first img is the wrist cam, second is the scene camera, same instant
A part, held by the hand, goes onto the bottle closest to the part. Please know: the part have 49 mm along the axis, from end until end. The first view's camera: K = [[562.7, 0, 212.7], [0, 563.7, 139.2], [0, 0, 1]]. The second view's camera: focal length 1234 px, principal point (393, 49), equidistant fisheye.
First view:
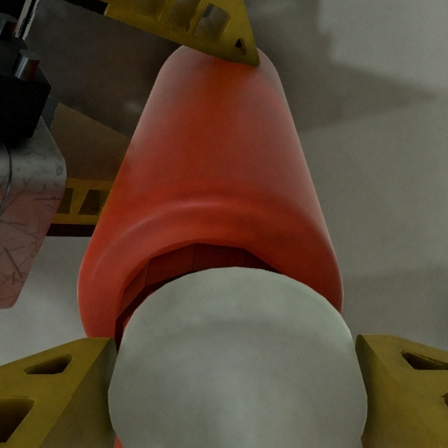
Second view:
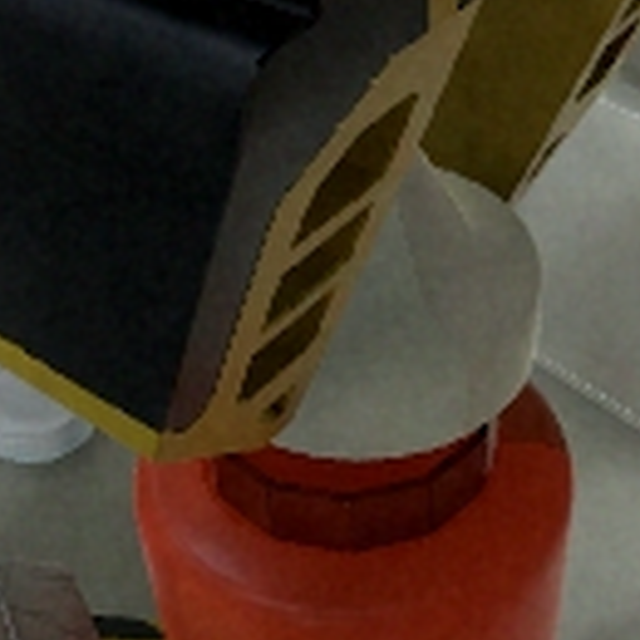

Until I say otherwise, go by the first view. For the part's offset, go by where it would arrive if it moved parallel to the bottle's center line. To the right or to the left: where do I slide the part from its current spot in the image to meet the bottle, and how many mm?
To the left, 5.2 mm
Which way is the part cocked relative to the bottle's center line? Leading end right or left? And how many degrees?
1.7° right
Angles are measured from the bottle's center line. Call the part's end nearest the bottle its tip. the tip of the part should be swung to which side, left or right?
left
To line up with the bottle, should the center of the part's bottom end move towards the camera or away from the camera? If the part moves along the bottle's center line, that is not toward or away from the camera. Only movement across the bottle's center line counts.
away
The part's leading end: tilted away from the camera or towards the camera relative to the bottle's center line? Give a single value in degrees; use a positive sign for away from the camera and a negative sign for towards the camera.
-0.6
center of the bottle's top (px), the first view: (207, 351)
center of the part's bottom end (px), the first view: (236, 359)
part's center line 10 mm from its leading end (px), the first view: (236, 407)
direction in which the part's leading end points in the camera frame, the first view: [0.05, -0.39, 0.92]
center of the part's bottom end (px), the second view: (363, 338)
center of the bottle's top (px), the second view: (347, 388)
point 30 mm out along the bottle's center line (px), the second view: (338, 170)
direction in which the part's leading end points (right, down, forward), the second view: [0.02, 0.87, 0.48]
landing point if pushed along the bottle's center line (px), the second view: (364, 359)
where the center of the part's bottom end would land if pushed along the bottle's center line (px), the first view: (236, 345)
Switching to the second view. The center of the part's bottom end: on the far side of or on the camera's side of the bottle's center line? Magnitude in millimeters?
5.0 mm to the far side
